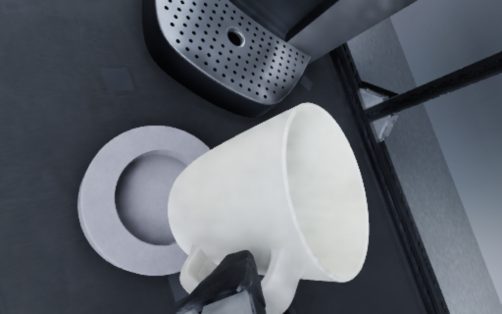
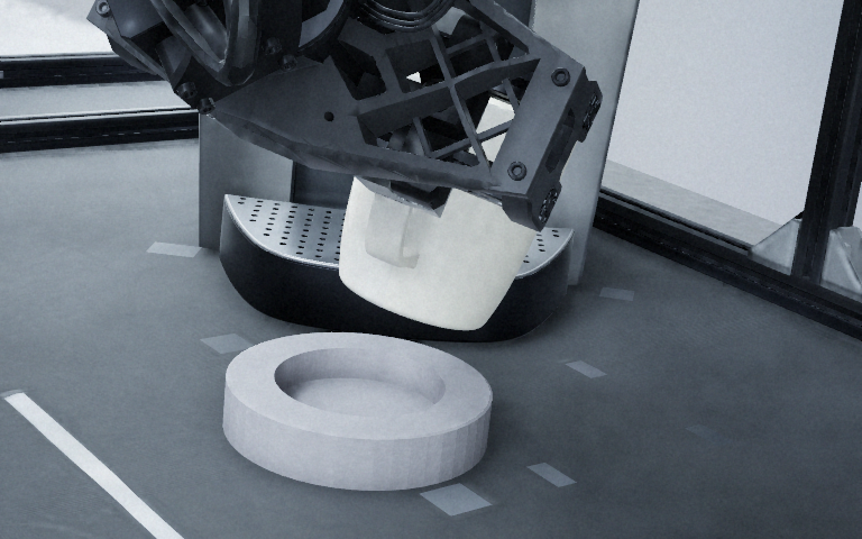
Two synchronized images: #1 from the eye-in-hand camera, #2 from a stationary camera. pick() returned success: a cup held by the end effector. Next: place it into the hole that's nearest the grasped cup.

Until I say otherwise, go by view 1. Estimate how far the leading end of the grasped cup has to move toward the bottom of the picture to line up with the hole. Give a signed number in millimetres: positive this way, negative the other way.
-18.0

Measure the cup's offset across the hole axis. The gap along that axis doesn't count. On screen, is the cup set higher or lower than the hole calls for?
lower

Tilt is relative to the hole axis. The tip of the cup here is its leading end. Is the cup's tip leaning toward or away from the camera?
It's leaning toward the camera.

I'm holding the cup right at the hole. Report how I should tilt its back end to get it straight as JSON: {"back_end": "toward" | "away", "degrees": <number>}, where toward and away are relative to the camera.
{"back_end": "toward", "degrees": 15}

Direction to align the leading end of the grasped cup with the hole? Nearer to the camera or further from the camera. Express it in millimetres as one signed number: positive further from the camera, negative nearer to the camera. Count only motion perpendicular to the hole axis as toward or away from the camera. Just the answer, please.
-8.1

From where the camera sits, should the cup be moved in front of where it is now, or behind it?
in front
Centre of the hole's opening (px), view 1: [166, 195]
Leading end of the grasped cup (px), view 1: [206, 211]
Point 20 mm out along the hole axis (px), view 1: [176, 191]
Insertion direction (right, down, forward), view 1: [-0.56, 0.24, 0.79]
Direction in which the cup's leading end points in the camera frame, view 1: [-0.76, 0.25, 0.61]
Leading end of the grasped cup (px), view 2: [410, 302]
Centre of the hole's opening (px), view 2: [360, 380]
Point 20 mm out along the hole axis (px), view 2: [364, 334]
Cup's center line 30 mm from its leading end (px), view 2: [435, 231]
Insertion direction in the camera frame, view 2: [-0.10, 0.94, 0.32]
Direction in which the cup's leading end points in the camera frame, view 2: [-0.33, 0.92, 0.19]
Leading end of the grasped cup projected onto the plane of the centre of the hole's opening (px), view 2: [401, 394]
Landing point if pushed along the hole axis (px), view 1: [183, 216]

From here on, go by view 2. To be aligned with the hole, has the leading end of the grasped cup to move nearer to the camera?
No
